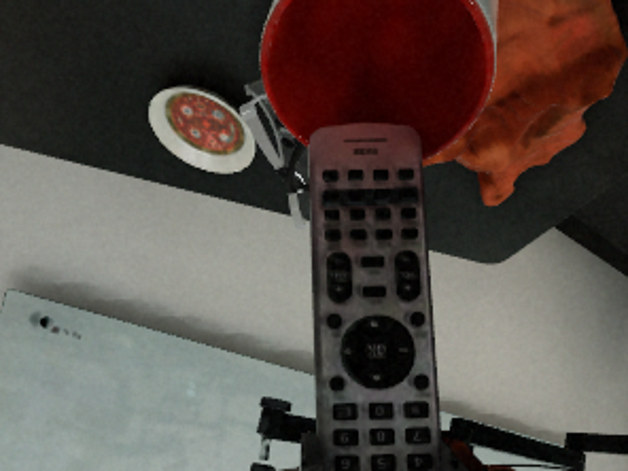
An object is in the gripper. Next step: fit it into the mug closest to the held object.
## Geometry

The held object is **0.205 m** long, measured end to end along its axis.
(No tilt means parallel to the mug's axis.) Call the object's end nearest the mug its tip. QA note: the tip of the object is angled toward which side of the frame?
Left

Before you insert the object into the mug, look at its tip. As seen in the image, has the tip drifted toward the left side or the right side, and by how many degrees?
The left side, 12.0 degrees

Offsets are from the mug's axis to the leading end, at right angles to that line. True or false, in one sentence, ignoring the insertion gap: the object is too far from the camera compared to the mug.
True, it is too far from the camera.

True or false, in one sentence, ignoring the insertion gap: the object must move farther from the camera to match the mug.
False, it must not move farther from the camera.

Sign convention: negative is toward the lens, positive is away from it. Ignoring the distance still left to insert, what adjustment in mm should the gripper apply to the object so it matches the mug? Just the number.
-19

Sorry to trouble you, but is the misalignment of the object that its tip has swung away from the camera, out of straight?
Yes

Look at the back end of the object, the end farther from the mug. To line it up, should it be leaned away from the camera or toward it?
Away

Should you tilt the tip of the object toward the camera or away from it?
toward
